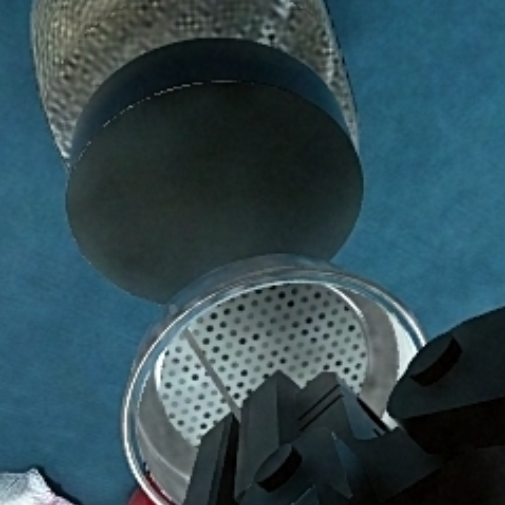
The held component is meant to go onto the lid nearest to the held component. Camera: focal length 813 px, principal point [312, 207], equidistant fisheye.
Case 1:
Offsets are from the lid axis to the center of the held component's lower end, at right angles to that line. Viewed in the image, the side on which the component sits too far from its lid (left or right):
Right
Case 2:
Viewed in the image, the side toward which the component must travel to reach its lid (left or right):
Left
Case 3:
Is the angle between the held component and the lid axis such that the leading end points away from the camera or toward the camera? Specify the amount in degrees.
Away, 21°
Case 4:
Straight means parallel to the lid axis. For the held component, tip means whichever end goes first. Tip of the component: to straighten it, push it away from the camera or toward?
Toward
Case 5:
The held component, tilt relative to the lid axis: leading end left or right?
Left
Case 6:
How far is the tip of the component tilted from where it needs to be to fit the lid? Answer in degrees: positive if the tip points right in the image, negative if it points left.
-8°
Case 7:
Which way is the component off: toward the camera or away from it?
Toward the camera, 1.6 mm.
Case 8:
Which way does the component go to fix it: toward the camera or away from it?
Away from the camera, 1.6 mm.
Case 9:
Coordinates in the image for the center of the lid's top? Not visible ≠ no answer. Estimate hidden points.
[216, 208]
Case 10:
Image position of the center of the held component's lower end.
[265, 375]
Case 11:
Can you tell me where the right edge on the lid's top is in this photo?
[364, 187]
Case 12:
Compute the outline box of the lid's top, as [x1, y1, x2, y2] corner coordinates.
[66, 80, 363, 310]
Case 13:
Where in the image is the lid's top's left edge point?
[69, 230]
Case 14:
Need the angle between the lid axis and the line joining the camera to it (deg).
41°
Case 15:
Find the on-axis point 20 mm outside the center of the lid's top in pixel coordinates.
[225, 276]
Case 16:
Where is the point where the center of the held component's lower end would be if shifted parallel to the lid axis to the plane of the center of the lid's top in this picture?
[236, 200]
